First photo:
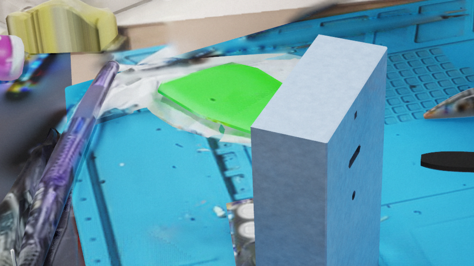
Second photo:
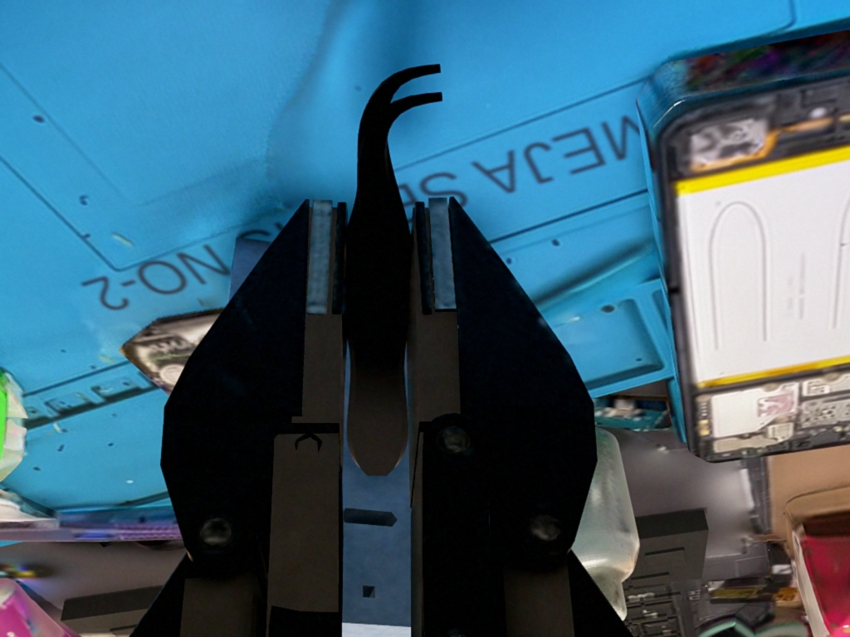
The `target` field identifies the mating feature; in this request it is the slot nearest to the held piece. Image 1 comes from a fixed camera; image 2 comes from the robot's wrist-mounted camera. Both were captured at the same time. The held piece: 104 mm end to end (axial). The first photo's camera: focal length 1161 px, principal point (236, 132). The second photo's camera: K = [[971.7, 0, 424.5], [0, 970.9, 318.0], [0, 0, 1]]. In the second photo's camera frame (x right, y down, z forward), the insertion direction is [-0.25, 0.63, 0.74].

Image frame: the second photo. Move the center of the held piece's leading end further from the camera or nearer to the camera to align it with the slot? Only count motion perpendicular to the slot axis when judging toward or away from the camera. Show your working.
The second photo: leading end at (377, 471), slot at (368, 517)
The first photo: leading end at (420, 160), slot at (354, 156)
Let g be the gap along the axis, d the offset away from the second photo's camera, and s the offset to the right in the second photo
s ≈ -2.2 mm
In the second photo it looks 9.5 mm out along the axis: 0.51 g + 0.86 d + 0.01 s = 9.5
In the first photo it looks 23.6 mm out along the axis: 0.97 g + 0.07 d - 0.24 s = 23.6
Solving: g = 24.0 mm, d = -3.2 mm
So: Further

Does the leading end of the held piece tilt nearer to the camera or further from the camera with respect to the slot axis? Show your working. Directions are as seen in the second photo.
Leading end at (377, 471)
50 mm back along its center line: (378, 332)
If it were straight, that would be at (438, 323)
The difference has a component of 27.8 px nearer to the camera
At about 4.34 px/mm, that's 27.8 / 4.34 = 6.4 mm
Its tail end leans asin(6.4 / 50) = 7° that way, so its leading end points further from the camera
So: Further

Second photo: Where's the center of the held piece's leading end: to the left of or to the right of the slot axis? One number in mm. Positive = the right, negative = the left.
-2.2

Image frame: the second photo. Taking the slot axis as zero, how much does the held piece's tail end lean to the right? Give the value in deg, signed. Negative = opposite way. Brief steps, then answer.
Leading end at (377, 471)
50 mm back along its center line: (378, 332)
If it were straight, that would be at (438, 323)
The difference has a component of 51.1 px to the left
At about 5.81 px/mm, that's 51.1 / 5.81 = 8.8 mm
Its tail end leans asin(8.8 / 50) = 10° that way, so its leading end points to the right
So: -10
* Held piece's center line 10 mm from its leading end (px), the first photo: (449, 161)
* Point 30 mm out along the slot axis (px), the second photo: (398, 448)
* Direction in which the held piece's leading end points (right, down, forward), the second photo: [-0.04, 0.60, 0.80]
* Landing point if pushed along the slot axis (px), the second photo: (354, 525)
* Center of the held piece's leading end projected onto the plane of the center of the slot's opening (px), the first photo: (357, 146)

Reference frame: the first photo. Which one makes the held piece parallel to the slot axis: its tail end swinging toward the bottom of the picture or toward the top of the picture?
Down
